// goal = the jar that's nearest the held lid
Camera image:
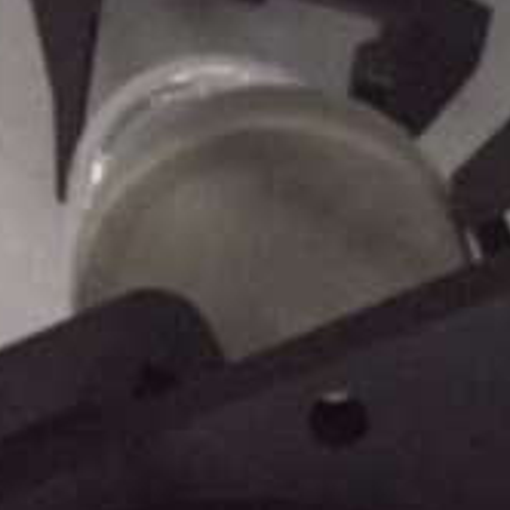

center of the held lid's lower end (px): (274, 277)
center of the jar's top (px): (232, 216)
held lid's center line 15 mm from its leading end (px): (274, 307)
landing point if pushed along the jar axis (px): (252, 253)
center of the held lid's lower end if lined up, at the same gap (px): (251, 233)
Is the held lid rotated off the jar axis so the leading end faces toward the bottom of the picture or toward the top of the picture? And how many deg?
12 degrees up
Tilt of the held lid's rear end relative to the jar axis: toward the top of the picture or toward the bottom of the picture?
down
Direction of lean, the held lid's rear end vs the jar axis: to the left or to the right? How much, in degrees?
11 degrees left
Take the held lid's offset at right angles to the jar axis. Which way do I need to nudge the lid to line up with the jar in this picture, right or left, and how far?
Left, 5.0 mm
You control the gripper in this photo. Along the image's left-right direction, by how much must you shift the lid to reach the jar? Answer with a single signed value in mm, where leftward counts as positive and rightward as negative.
+5.0 mm
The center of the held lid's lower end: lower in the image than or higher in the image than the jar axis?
lower
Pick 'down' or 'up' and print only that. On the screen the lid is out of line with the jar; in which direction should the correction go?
up
